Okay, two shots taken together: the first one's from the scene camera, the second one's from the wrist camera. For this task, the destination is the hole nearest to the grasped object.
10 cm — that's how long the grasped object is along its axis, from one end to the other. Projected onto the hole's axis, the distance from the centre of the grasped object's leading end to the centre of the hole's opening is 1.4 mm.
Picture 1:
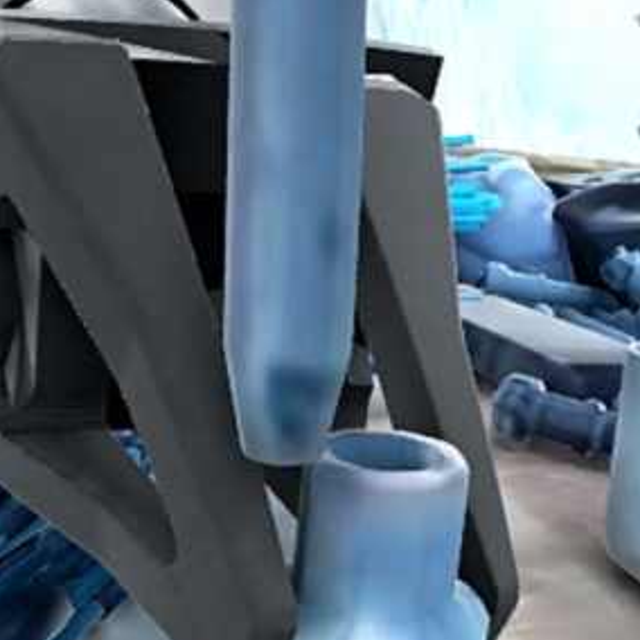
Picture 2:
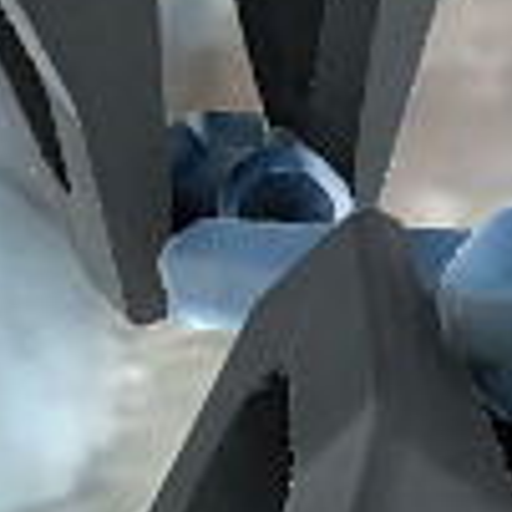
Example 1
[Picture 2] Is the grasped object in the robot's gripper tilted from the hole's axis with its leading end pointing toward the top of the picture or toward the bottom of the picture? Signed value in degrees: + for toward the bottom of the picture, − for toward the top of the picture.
-1
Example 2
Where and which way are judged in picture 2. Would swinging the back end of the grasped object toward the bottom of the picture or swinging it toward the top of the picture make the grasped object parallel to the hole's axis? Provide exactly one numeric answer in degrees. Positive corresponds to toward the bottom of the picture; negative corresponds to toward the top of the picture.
-1
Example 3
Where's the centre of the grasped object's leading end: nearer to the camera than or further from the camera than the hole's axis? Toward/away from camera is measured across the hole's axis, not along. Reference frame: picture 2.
nearer
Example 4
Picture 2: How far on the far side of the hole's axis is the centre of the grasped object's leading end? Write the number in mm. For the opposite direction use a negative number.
-9.8
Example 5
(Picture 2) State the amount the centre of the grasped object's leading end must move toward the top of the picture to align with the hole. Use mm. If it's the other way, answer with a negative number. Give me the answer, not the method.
4.6
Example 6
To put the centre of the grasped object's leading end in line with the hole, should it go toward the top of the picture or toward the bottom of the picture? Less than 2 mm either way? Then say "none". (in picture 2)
up
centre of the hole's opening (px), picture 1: (386, 452)
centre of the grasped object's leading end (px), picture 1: (282, 451)
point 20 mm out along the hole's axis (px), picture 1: (402, 228)
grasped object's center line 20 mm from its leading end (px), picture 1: (292, 210)
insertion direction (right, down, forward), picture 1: [-0.03, 0.99, 0.16]
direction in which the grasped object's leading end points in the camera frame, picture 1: [-0.03, 0.98, 0.18]
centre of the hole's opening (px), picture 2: (285, 222)
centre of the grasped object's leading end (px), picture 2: (192, 266)
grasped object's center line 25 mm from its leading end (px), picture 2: (285, 277)
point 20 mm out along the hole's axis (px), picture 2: (365, 222)
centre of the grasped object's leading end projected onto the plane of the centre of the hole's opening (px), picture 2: (188, 266)
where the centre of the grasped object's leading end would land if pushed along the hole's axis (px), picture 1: (281, 467)
